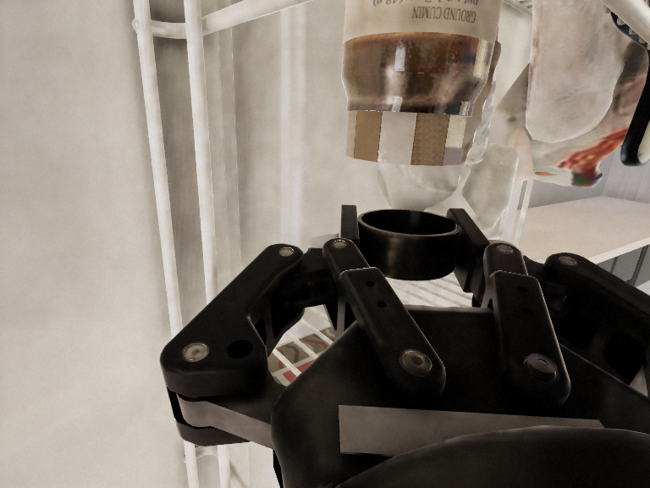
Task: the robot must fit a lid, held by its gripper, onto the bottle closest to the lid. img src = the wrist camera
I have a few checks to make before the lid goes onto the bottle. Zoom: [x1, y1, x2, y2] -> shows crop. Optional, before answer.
[290, 80, 490, 280]
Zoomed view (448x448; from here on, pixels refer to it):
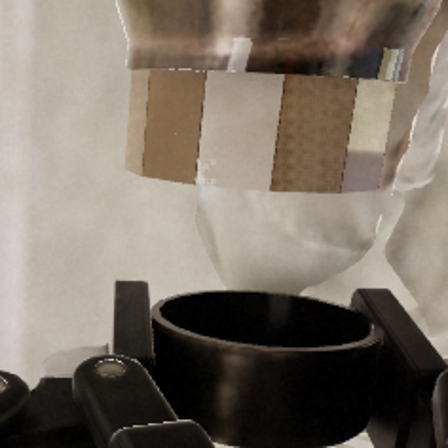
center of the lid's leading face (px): [263, 316]
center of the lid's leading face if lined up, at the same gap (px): [230, 347]
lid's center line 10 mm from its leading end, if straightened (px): [257, 365]
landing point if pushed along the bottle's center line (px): [282, 168]

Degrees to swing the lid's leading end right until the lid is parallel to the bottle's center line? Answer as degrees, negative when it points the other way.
+1.0

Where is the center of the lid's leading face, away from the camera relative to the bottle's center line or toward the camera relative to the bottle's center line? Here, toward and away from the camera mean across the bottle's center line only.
away
